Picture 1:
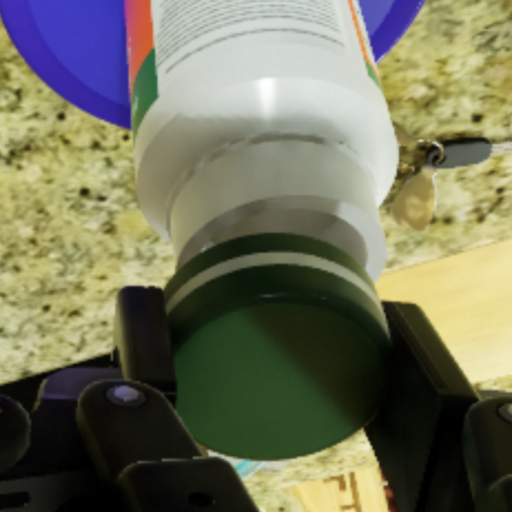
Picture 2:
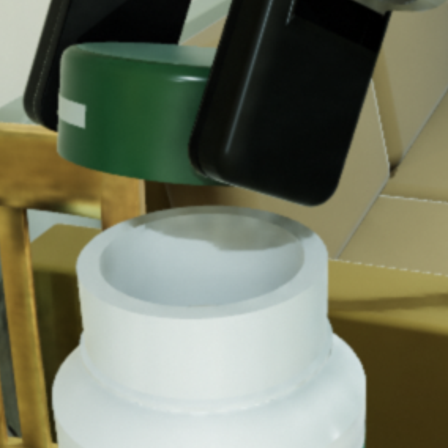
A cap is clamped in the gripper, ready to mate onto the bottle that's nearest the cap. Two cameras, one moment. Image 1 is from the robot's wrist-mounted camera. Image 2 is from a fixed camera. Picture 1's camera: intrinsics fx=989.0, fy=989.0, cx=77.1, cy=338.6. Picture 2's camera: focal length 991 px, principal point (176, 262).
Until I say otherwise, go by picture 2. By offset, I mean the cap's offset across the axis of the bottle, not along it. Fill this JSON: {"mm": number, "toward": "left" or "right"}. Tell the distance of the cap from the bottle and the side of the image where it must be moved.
{"mm": 1.4, "toward": "right"}

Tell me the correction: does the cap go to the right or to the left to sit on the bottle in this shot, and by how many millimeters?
To the right, 1.4 millimeters

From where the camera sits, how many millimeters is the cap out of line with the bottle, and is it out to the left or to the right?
1.4 mm, to the left

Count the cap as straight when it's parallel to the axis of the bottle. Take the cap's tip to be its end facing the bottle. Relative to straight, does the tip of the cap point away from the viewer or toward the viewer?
toward

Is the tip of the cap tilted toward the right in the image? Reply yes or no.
no

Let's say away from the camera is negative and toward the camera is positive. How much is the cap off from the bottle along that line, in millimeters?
-4.8 mm

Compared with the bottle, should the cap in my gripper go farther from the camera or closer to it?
It should go closer to the camera.
